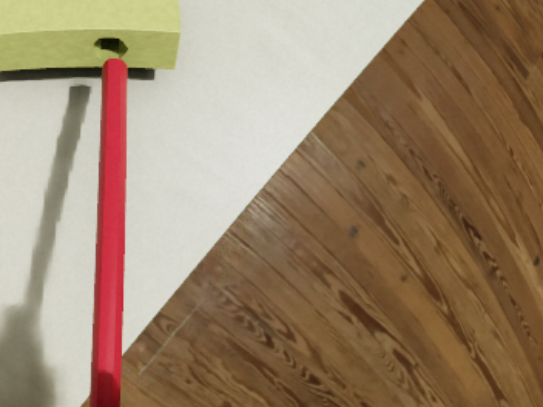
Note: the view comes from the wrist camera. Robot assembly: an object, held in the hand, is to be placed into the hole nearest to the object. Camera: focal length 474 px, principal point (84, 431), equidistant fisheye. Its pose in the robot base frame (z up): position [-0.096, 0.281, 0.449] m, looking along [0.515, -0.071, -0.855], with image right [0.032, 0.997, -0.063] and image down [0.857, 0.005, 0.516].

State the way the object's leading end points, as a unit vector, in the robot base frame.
[-0.87, 0.04, -0.49]

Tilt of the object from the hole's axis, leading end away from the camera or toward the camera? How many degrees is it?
Away, 2 degrees

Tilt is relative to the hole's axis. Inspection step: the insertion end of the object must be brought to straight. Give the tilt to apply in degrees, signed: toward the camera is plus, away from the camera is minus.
2°

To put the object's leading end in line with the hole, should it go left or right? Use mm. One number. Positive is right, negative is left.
-2

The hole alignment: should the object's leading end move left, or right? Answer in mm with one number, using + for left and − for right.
2

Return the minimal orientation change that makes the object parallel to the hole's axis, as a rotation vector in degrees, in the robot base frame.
[0, 2, 0]

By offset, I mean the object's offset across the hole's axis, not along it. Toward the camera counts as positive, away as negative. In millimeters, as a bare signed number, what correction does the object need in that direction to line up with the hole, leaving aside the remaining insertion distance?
-2

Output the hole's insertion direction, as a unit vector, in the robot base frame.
[-0.89, 0.04, -0.46]

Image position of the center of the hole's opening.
(109, 48)

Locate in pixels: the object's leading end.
(114, 65)

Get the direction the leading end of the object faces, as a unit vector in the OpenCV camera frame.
[0.04, -1.00, -0.03]

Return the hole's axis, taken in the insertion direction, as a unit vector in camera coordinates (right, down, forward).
[0.04, -1.00, -0.06]

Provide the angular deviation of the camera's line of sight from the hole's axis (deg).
47 degrees

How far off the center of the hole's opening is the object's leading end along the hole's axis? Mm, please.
10 mm

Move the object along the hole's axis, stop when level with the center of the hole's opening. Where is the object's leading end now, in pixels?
(115, 46)
